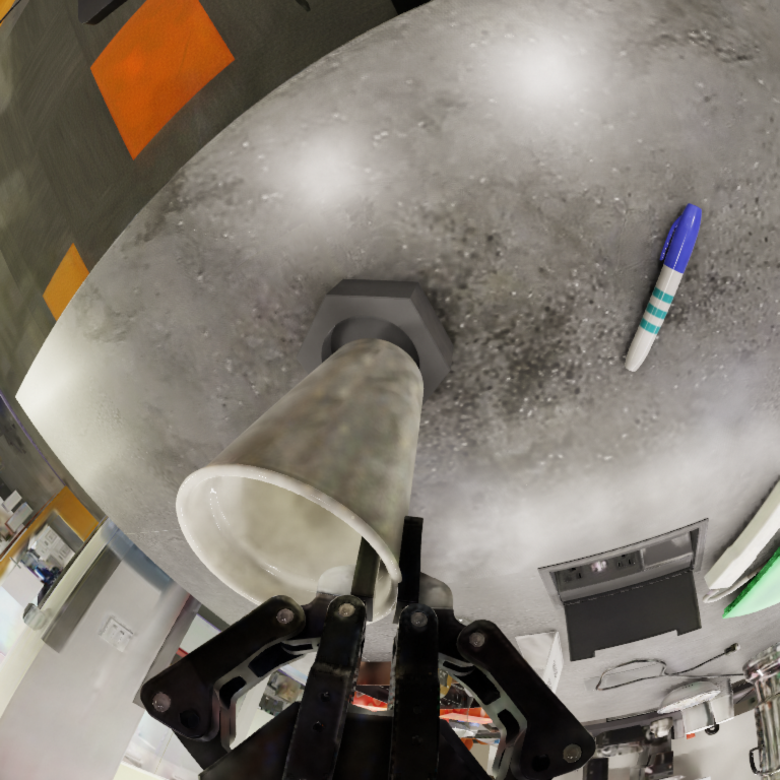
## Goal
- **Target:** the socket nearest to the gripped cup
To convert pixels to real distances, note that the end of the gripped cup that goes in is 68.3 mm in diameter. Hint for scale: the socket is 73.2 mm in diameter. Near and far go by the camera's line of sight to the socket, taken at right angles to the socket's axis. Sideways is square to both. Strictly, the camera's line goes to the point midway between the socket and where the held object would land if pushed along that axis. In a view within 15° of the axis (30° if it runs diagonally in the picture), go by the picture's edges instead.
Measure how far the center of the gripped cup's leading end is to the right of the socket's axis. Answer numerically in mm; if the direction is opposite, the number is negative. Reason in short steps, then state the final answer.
Leading end at (374, 383), socket at (369, 363)
Gap along the axis ≈ 26.8 mm
Pushed straight in, it lands at (383, 364)
Its miss has a component of 13.3 px to the right
Scale that way ≈ 1.4 px/mm
Offset = 13.3 / 1.4 = 9.5 mm
So: +9.5
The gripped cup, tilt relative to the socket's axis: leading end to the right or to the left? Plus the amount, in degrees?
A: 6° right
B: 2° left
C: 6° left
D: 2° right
D
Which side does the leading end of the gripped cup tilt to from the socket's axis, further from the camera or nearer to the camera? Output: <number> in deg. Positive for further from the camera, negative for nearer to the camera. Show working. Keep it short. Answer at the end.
If it were straight, the gripped cup would be seen about 34° from end-on
It's seen about 31° from end-on
Its back end leans 34 - 31 = 3° nearer to the camera, so its leading end points further from the camera
So: +3
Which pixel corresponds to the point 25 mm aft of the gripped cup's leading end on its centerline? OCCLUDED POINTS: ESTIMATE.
(364, 402)
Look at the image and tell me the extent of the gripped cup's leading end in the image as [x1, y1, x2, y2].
[328, 337, 423, 425]
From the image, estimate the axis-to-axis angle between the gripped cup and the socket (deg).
4°
